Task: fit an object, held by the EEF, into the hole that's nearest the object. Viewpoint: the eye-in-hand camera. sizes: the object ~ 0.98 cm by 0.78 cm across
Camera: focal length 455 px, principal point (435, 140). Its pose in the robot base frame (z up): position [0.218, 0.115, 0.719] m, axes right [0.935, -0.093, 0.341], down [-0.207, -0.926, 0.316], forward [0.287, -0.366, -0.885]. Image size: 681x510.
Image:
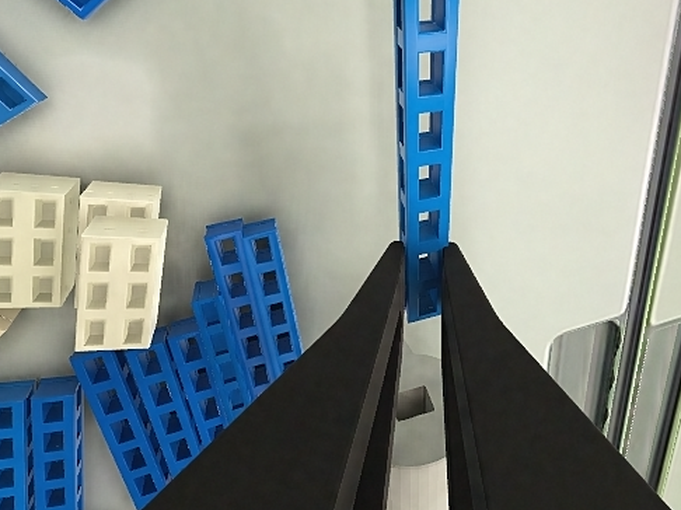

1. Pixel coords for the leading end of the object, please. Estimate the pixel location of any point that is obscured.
(422, 307)
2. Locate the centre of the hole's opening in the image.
(412, 402)
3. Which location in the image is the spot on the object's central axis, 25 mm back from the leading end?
(423, 230)
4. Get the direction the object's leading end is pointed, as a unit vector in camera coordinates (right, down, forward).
[-0.02, 0.87, 0.49]
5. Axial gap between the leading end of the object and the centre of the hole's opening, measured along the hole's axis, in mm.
41 mm
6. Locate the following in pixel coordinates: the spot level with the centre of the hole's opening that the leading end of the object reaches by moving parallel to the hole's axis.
(422, 425)
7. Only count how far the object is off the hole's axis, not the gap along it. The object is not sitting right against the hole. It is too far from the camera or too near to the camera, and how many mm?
Too near to the camera, by 8 mm.
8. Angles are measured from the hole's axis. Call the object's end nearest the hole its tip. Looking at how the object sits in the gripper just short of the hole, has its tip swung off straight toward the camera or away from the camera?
Its tip has swung 10° away from the camera.
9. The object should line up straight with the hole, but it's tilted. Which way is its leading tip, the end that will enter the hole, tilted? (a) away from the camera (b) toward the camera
a
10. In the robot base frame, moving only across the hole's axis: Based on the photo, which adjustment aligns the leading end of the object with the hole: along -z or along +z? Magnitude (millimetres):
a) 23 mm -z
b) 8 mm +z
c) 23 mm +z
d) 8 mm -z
d
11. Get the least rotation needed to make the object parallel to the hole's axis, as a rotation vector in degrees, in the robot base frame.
[-9, 1, -3]
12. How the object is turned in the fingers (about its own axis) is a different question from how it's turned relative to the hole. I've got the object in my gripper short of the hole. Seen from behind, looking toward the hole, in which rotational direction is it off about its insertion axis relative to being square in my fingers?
Counter-clockwise
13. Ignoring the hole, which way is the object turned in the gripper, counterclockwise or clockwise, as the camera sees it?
It's turned counterclockwise in the gripper.
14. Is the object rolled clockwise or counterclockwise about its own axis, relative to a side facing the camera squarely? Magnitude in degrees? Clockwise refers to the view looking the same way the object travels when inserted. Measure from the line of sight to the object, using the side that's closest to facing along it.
18° counterclockwise
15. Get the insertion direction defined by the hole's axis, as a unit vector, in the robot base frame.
[-0.11, -0.99, 0.00]
